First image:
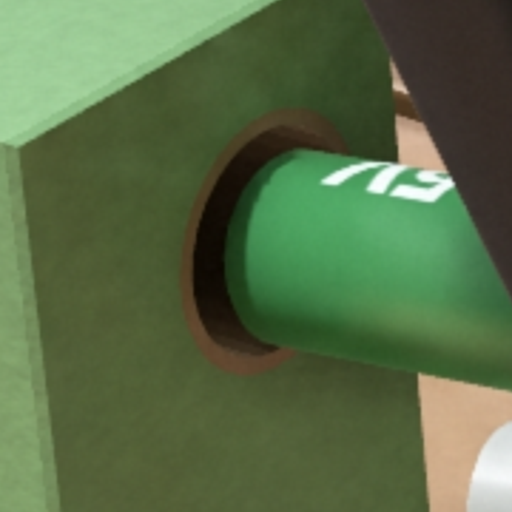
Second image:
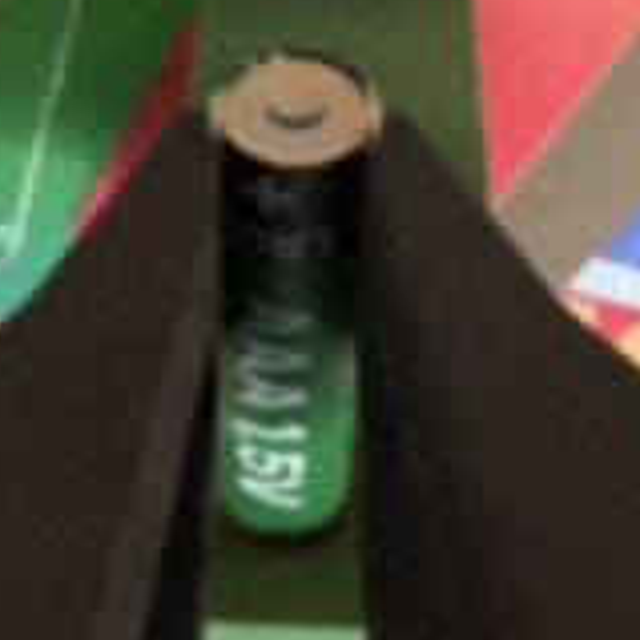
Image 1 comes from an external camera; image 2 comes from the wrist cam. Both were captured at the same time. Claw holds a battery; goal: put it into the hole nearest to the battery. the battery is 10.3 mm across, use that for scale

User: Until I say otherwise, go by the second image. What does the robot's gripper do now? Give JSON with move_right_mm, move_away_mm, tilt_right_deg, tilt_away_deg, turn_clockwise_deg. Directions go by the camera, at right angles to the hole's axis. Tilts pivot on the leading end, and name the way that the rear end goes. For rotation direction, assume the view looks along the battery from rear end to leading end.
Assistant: {"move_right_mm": 0.4, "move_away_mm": -0.3, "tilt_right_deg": 0, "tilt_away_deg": 5, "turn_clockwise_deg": 0}
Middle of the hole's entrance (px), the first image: [270, 241]
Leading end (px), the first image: [282, 245]
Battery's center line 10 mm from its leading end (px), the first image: [431, 273]
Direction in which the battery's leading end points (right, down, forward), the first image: [-0.75, -0.16, 0.64]
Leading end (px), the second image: [281, 481]
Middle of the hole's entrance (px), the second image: [285, 488]
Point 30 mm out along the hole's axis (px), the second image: [301, 223]
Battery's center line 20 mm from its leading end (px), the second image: [287, 334]
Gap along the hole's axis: 0.5 mm
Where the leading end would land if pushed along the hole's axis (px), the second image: [281, 485]
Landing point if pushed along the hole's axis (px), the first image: [275, 243]
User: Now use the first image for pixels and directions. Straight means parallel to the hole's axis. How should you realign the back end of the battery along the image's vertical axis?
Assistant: Tilt it down
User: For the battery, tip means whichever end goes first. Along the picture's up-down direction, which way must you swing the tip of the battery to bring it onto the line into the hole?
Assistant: Upward
